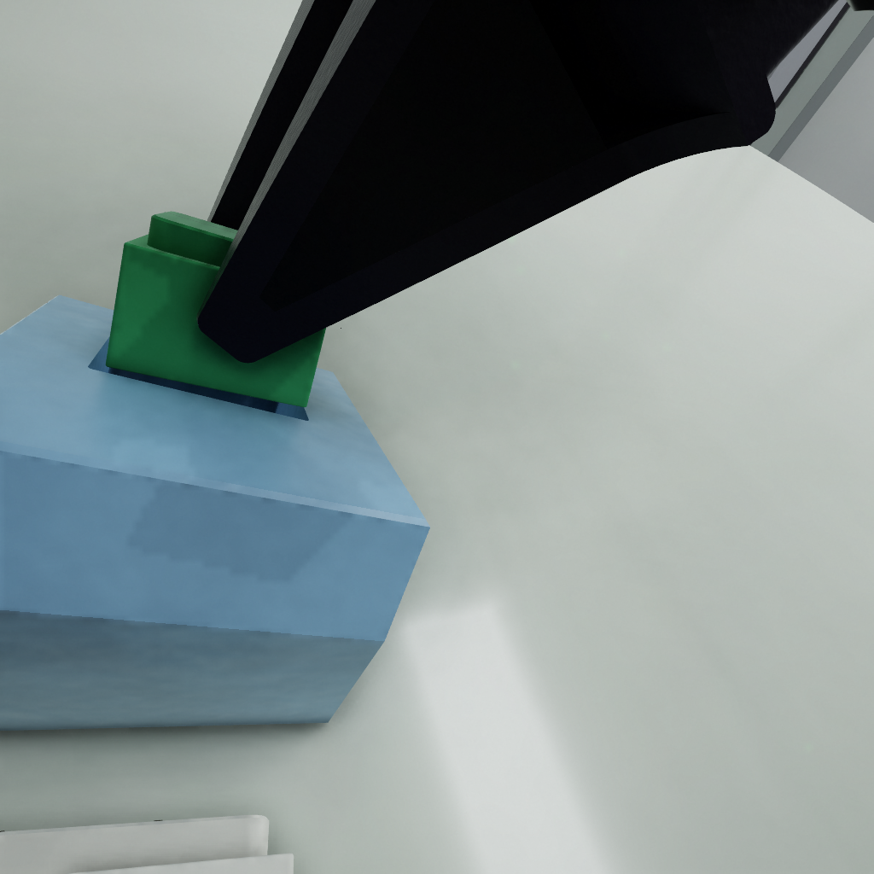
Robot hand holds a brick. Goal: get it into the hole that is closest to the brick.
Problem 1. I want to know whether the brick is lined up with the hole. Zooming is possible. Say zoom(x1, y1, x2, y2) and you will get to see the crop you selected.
zoom(10, 100, 490, 580)
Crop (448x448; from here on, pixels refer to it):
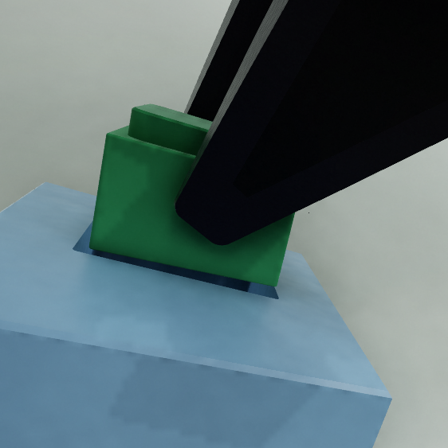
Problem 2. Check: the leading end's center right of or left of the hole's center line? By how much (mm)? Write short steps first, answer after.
Leading end at (193, 246), hole at (184, 250)
Gap along the axis ≈ 1.6 mm
Pushed straight in, it lands at (191, 253)
Its miss has a component of 7.2 px right
Scale that way ≈ 5.31 px/mm
Offset = 7.2 / 5.31 = 1.4 mm
=> Right, 1.4 mm
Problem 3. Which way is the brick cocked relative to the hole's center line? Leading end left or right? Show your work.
Leading end at (193, 246)
10 mm back along its center line: (203, 198)
If it were straight, that would be at (206, 199)
The difference has a component of 3.3 px left
At about 5.47 px/mm, that's 3.3 / 5.47 = 0.6 mm
Its rear end leans asin(0.6 / 10) = 3° that way, so its leading end points right
=> Right
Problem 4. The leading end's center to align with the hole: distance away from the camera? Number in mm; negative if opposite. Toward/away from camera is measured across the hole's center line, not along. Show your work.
Leading end at (193, 246), hole at (184, 250)
Gap along the axis ≈ 1.6 mm
Pushed straight in, it lands at (191, 253)
Its miss has a component of 1.5 px toward the camera
Scale that way ≈ 1.29 px/mm
Offset = 1.5 / 1.29 = 1.2 mm
=> +1.2
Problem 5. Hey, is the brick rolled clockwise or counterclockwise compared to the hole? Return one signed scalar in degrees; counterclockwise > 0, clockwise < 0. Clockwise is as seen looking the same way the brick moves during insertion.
-3
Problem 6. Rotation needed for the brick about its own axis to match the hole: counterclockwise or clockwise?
Counterclockwise
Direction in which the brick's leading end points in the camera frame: [-0.30, 0.91, 0.28]
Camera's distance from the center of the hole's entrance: 12.0 cm
